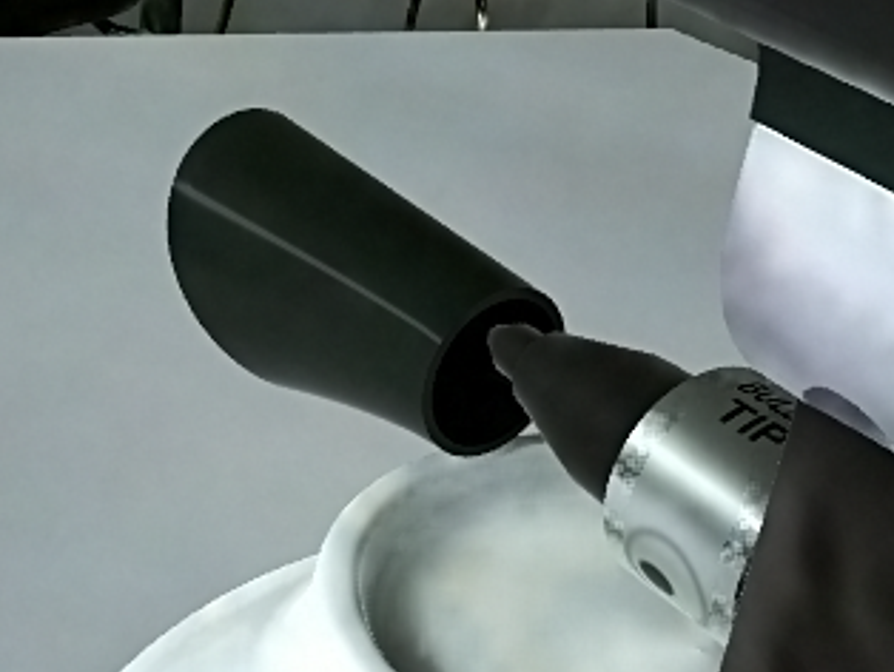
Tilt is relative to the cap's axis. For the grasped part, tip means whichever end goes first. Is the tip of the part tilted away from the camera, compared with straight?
Yes
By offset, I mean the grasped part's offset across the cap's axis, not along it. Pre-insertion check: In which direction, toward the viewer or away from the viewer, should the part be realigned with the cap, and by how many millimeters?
Away from the viewer, 11 mm
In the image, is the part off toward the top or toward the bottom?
Top
